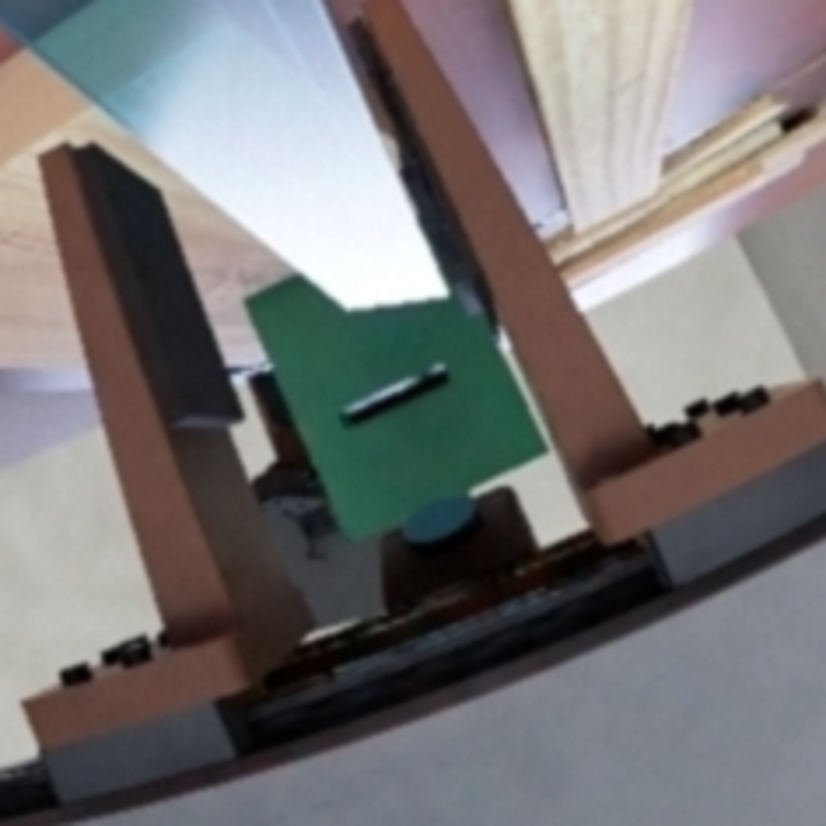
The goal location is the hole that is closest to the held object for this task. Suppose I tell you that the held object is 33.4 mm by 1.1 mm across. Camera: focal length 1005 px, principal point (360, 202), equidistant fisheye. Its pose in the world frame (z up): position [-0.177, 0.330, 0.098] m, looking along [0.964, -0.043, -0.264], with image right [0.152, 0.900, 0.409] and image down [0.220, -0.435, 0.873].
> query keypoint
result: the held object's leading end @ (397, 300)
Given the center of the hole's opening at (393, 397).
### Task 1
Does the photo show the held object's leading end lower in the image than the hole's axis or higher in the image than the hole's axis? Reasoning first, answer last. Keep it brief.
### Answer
Leading end at (397, 300), hole at (393, 397)
Gap along the axis ≈ 2.5 mm
Pushed straight in, it lands at (398, 301)
Its miss has a component of 95.7 px up in the image
Scale that way ≈ 2.99 px/mm
Offset = 95.7 / 2.99 = 32.0 mm
So: higher
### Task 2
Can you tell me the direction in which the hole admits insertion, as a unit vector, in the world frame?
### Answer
[1.00, 0.00, 0.00]
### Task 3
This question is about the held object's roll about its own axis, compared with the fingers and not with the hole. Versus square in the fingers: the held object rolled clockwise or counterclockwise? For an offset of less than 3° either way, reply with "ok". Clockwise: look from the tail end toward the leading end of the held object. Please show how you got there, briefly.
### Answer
Across its leading end, its midline runs from (348, 307) to (447, 293)
Square in the fingers, that would run from (351, 320) to (443, 280)
So it's rolled about 16° clockwise
So: clockwise
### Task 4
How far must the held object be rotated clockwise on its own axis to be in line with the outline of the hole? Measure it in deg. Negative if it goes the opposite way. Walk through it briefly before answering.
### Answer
Across its leading end, its midline runs from (348, 307) to (447, 293)
Matched to the hole, that would run from (352, 321) to (442, 279)
So it's rolled about 18° clockwise
So: -18
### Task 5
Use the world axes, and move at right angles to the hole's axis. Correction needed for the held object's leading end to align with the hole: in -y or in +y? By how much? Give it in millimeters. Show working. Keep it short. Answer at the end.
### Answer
Move right ≈ -1.7 mm, along [0.00, 0.91, 0.41]
Move down in the image ≈ 32.0 mm, along [0.00, -0.41, 0.91]
y: -1.7 × 0.91 + 32.0 × -0.41 = -14.7 mm
So: -y, 14.7 mm
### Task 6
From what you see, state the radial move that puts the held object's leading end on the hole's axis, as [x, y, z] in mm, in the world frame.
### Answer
[0.0, -14.8, 28.4]
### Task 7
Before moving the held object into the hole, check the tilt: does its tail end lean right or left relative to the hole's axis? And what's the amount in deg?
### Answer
right, 1°
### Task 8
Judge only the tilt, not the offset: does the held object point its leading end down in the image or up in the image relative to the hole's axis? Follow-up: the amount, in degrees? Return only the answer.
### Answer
0°
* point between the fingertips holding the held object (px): (240, 112)
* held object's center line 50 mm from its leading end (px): (379, 277)
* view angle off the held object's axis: 10°
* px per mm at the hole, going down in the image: 3.0
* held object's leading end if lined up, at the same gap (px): (392, 397)
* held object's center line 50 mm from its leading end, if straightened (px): (377, 278)
